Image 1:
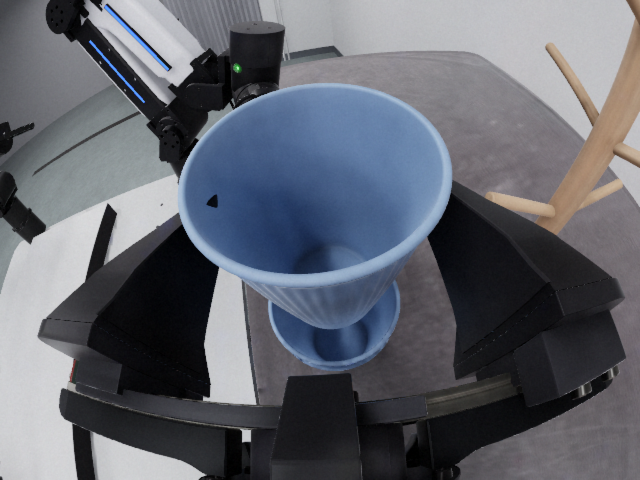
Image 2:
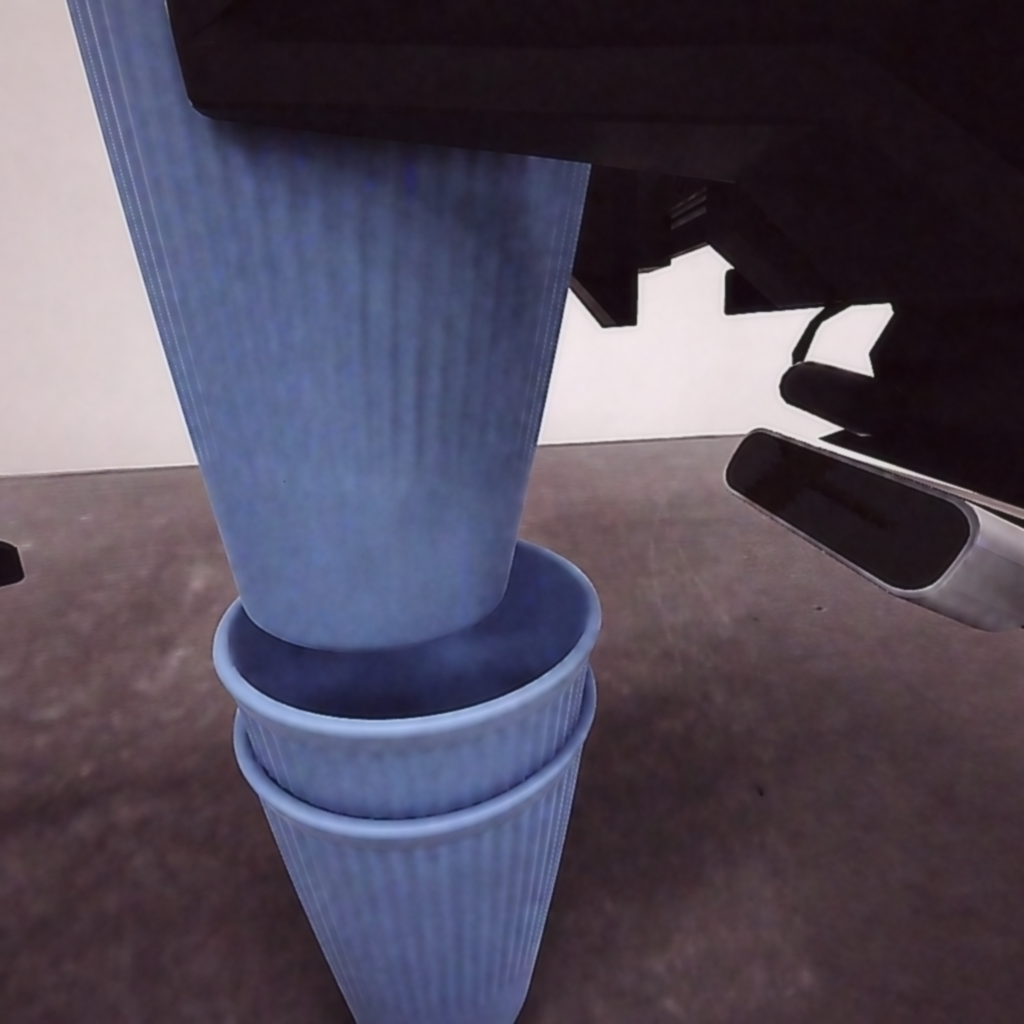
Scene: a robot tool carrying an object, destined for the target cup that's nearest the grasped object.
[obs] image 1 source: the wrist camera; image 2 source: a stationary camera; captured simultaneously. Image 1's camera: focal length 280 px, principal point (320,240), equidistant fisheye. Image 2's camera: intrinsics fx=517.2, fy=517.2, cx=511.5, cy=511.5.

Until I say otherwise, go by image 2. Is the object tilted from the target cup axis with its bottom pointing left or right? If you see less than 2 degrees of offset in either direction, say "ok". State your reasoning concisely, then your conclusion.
Bottom at (382,581)
50 mm back along its center line: (375,347)
If it were straight, that would be at (359,347)
The difference has a component of 15.5 px right
At about 5.41 px/mm, that's 15.5 / 5.41 = 2.9 mm
Its top leans asin(2.9 / 50) = 3° that way, so its bottom points left
Answer: Left
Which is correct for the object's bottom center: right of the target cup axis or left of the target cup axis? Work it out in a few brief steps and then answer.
Bottom at (382,581), target cup at (417,596)
Gap along the axis ≈ 4.2 mm
Pushed straight in, it lands at (383,598)
Its miss has a component of 34.3 px left
Scale that way ≈ 4.51 px/mm
Offset = 34.3 / 4.51 = 7.6 mm
Answer: Left
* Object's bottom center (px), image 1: (331,285)
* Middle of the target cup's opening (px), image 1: (333,299)
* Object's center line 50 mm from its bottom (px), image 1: (324,245)
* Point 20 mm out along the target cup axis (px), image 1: (330,285)
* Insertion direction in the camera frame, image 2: [0.00, 0.94, 0.35]
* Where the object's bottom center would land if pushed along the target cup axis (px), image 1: (332,287)
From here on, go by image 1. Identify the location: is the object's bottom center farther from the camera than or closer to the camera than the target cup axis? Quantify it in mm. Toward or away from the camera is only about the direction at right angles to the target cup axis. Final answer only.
Farther, 7.6 mm
